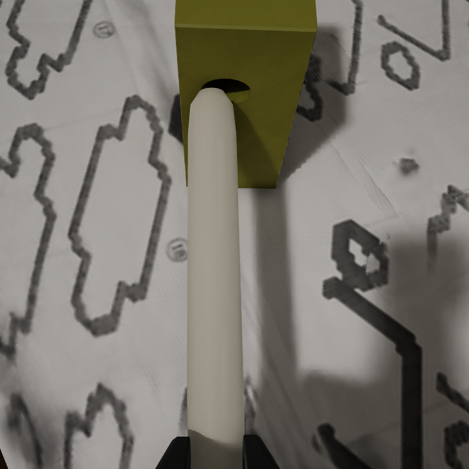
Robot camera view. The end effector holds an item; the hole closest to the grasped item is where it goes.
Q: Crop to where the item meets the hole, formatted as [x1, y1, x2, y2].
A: [140, 30, 380, 270]
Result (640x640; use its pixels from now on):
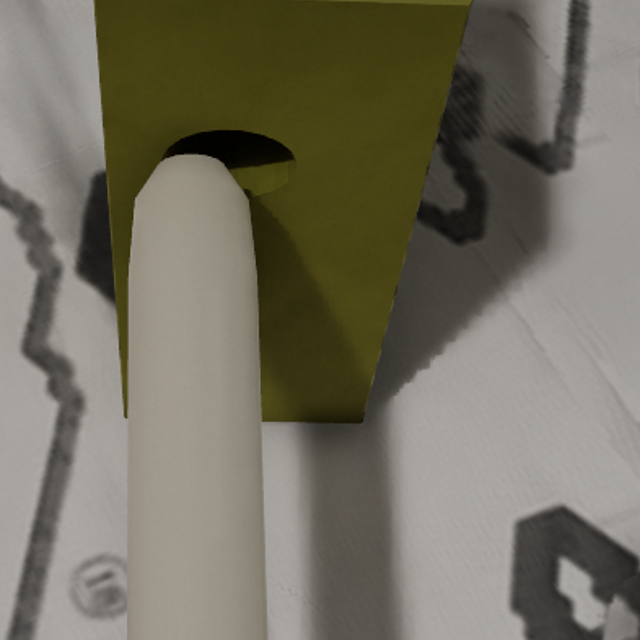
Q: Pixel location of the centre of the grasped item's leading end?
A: (191, 170)
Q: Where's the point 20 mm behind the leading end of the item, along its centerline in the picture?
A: (194, 345)
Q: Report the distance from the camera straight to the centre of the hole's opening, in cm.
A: 14.7 cm
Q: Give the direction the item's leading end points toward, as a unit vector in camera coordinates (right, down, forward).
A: [-0.03, -0.92, 0.38]
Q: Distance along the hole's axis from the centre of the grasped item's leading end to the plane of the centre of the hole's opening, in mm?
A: 2 mm
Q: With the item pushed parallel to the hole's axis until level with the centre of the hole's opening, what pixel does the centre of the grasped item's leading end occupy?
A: (191, 153)
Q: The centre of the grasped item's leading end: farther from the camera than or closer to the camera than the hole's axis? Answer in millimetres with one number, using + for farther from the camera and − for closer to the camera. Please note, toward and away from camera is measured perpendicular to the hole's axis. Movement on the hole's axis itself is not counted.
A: -2
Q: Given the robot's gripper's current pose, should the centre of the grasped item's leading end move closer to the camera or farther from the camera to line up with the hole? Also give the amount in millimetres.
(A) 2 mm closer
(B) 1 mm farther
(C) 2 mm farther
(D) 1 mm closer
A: C
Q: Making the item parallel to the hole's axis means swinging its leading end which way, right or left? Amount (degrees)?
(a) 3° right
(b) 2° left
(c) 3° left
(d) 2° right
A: d
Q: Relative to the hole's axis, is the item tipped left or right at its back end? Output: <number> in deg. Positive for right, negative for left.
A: 2
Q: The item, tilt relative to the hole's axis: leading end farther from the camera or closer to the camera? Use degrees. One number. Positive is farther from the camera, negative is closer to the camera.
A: 0
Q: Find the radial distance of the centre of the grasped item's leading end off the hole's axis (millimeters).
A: 4
